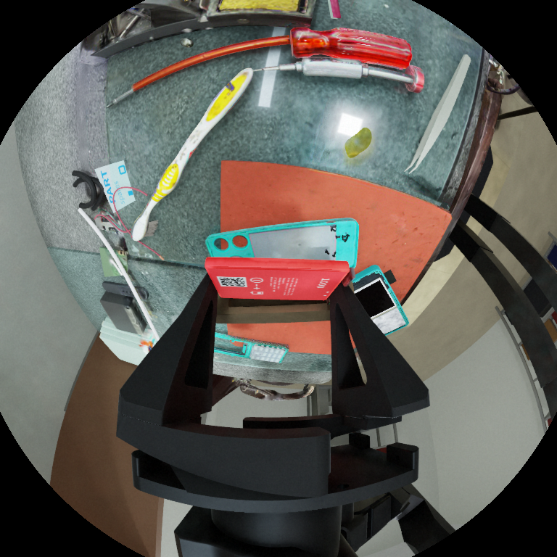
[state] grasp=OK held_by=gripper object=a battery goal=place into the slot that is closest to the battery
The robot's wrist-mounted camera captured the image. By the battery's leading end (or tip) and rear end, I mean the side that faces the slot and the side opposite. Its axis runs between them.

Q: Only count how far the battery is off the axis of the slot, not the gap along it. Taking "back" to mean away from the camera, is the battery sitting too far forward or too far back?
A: too far forward
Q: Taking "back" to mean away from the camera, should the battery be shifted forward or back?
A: back
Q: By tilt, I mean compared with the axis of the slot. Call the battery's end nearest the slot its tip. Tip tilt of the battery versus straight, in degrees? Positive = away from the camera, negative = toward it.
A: +12°
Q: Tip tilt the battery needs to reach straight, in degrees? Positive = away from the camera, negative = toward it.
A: -12°
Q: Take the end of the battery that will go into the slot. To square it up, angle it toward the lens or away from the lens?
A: Toward the lens
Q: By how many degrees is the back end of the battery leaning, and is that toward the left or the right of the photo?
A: 10°, toward the right.
